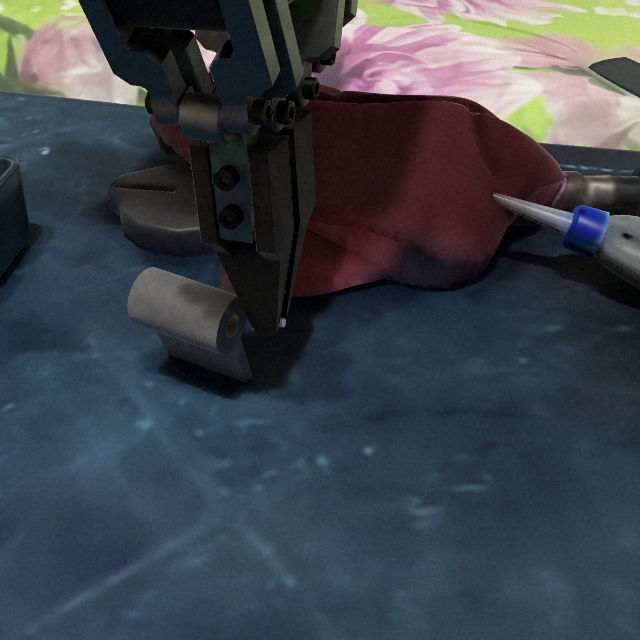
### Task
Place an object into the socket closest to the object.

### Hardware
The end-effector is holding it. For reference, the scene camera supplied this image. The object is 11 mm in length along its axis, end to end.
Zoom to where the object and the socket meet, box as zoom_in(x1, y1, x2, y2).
zoom_in(200, 270, 300, 370)
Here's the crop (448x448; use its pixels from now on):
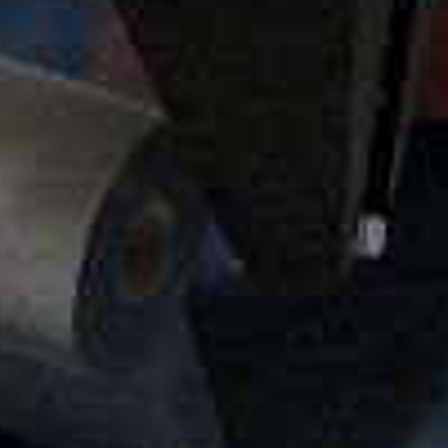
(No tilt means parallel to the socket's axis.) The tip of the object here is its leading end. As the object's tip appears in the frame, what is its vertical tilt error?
Tip tilted down
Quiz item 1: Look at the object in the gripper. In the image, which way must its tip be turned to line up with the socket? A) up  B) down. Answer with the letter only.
A
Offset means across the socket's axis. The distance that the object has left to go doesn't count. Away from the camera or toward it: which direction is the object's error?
Away from the camera.
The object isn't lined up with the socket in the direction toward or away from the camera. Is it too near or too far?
Too far
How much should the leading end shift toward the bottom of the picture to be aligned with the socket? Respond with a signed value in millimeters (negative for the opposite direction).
3
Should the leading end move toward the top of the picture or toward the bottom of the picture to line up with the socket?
Down
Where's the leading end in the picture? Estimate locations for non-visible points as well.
(229, 223)
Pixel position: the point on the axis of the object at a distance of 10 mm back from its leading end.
(367, 235)
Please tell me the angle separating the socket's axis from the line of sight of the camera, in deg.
65 degrees
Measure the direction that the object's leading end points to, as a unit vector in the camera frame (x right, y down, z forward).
[-0.90, -0.08, 0.42]
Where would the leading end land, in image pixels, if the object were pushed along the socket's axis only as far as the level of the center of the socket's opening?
(188, 209)
